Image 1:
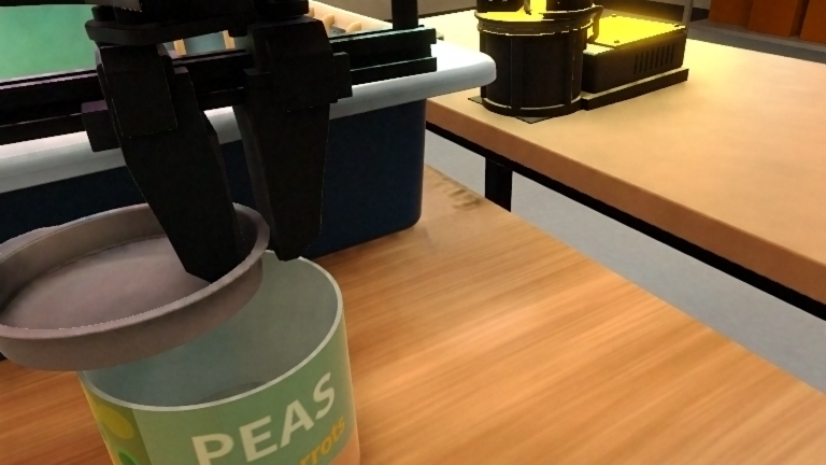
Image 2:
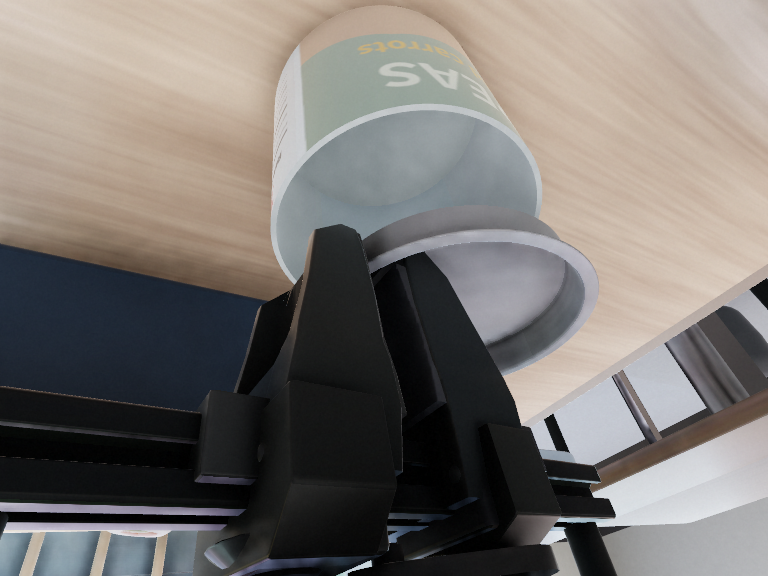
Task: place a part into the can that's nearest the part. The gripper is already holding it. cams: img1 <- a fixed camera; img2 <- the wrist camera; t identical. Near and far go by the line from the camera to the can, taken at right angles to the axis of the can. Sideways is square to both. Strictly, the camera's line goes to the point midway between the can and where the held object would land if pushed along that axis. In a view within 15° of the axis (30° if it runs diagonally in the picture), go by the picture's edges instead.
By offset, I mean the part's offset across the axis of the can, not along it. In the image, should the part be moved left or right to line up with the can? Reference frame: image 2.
Left
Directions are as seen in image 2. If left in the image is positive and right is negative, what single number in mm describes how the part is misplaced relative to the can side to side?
-4.2 mm
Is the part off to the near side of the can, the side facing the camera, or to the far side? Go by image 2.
far
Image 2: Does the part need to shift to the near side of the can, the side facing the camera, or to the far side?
near
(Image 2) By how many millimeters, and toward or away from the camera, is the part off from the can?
16.3 mm away from the camera.
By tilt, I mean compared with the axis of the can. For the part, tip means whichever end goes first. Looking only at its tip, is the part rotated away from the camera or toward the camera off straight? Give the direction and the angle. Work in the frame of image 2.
Toward the camera, 3°
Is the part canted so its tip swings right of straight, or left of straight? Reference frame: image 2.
Right
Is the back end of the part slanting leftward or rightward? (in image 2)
It slants leftward.
